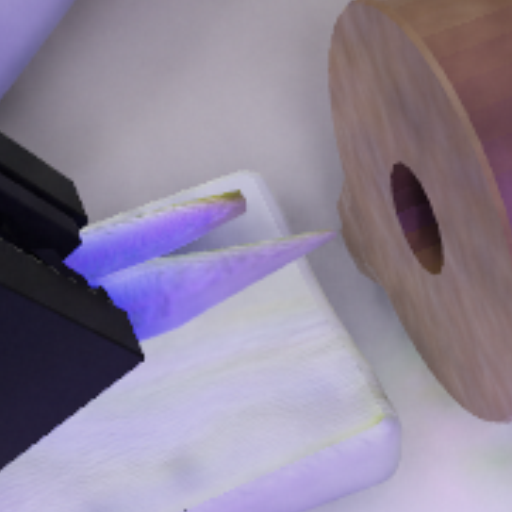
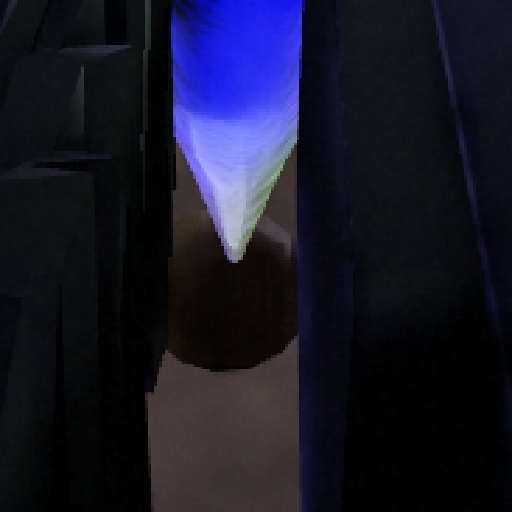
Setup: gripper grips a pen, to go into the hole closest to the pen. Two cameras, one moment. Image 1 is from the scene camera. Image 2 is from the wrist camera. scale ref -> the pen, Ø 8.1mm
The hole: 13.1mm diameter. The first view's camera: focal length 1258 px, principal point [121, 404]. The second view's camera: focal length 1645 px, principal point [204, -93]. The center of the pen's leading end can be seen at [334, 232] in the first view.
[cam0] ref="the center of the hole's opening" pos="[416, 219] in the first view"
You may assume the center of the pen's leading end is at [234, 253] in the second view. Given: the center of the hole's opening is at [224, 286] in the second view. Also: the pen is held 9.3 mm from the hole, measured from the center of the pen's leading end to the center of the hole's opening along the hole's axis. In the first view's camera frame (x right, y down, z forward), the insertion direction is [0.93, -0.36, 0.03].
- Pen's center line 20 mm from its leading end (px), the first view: [164, 294]
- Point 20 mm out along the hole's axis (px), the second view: [219, 158]
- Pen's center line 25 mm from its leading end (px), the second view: [237, 66]
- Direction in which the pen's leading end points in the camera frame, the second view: [0.01, 0.60, 0.80]
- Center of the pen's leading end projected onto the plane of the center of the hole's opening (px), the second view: [236, 308]
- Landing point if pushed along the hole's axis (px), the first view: [412, 203]
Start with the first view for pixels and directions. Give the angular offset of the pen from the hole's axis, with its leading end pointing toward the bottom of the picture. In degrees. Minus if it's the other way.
1
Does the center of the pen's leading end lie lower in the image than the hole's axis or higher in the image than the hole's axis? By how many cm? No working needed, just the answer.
Higher, 0.18 cm
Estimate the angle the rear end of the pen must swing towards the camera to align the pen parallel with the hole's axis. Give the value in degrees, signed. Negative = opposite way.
0
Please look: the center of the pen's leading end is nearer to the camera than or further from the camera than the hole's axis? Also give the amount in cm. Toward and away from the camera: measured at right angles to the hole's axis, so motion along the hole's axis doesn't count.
Nearer, 0.08 cm
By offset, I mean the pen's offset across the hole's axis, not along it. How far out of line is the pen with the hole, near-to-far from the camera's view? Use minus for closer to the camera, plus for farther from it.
-0.8 mm
